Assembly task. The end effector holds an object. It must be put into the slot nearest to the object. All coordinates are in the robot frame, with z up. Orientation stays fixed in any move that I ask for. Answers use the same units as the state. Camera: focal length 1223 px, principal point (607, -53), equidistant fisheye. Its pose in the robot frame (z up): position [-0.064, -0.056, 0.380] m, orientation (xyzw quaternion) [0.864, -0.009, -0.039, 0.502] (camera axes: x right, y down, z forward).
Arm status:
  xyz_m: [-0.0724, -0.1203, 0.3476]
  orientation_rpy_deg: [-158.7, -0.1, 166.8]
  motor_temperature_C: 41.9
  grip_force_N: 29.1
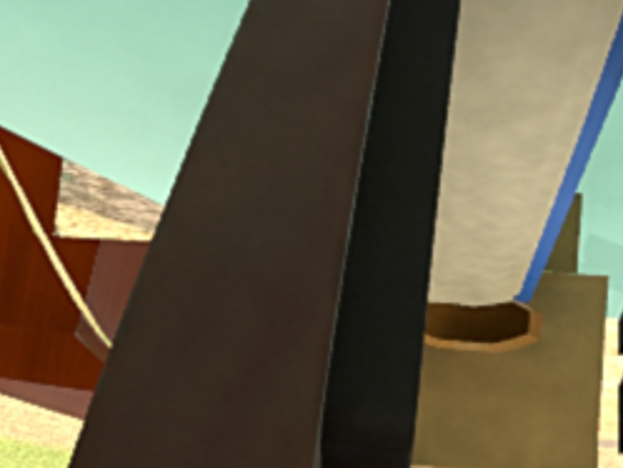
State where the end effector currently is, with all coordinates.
[-0.0724, -0.1203, 0.3476]

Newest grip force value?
29.1 N

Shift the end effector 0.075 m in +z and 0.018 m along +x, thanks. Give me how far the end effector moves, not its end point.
[0.0180, 0.0000, 0.0750]
